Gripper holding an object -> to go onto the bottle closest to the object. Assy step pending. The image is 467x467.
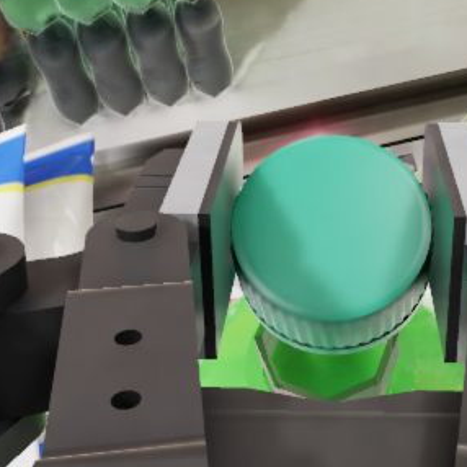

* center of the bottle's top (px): (326, 333)
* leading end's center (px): (333, 259)
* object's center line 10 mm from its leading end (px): (332, 237)
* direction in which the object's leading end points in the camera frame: [0.05, 0.44, 0.90]
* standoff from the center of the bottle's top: 21 mm
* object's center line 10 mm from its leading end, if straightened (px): (330, 231)
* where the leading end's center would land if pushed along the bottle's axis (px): (338, 311)

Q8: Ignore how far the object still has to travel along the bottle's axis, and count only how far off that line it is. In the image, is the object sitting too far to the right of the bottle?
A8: Yes

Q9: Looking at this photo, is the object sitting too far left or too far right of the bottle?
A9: It's sitting too far right.

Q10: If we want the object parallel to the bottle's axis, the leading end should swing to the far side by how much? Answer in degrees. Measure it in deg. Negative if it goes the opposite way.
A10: -6.4

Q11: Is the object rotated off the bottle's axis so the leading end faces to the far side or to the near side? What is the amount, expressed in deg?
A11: 6.4° to the far side

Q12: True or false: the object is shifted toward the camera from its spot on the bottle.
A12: False

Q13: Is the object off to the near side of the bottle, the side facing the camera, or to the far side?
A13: far
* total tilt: 6.4°
